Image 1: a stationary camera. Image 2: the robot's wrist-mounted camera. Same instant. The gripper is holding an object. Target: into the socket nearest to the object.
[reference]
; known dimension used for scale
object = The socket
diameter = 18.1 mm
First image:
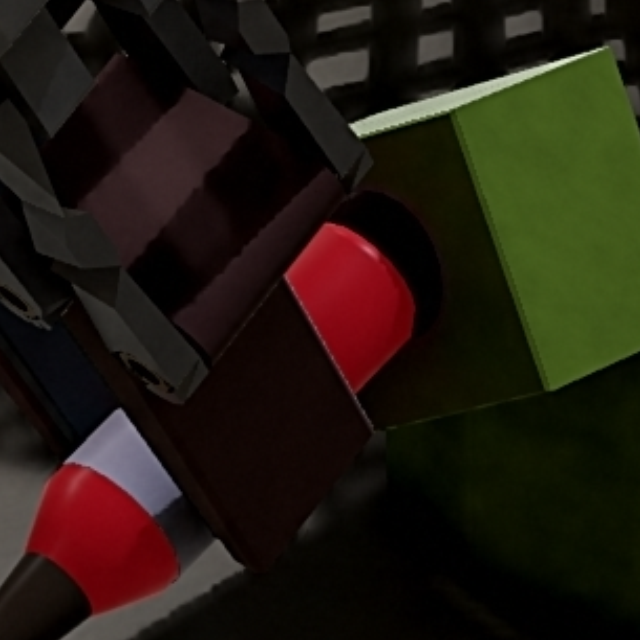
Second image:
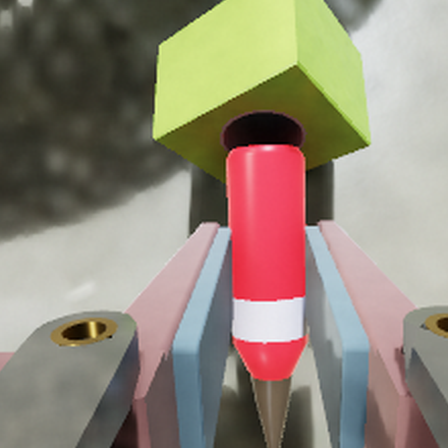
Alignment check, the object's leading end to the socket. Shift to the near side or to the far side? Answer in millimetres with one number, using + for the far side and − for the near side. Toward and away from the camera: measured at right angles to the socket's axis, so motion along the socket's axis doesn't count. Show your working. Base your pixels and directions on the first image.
The first image: leading end at (363, 273), socket at (380, 268)
The second image: leading end at (264, 149), socket at (263, 138)
Let g be the gap along the axis, d the offset away from the first image's camera, and s the offset downward in the first image
s ≈ -0.2 mm
In the first image it looks 2.0 mm out along the axis: 0.72 g + 0.7 d = 2.0
In the second image it looks 0.4 mm across the axis (right is positive): -0.76 d + 0.65 s = 0.4
Solving: g = 3.5 mm, d = -0.7 mm
So: 0.7
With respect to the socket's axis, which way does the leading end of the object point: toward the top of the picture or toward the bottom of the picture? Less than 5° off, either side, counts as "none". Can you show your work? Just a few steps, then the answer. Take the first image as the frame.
Leading end at (363, 273)
50 mm back along its center line: (69, 572)
If it were straight, that would be at (52, 404)
The difference has a component of 163.4 px toward the bottom of the picture
At about 9.27 px/mm, that's 163.4 / 9.27 = 17.6 mm
Its back end leans asin(17.6 / 50) = 21° that way, so its leading end points toward the top of the picture
So: up
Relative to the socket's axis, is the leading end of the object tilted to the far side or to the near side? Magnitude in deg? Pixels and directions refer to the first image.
18° to the near side
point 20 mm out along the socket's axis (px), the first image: (260, 318)
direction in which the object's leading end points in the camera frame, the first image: [0.65, -0.65, 0.39]
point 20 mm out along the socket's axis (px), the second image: (264, 217)
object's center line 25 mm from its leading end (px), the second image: (268, 260)
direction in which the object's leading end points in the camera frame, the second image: [-0.03, -0.99, -0.13]
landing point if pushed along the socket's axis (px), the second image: (264, 136)
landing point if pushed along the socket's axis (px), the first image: (383, 265)
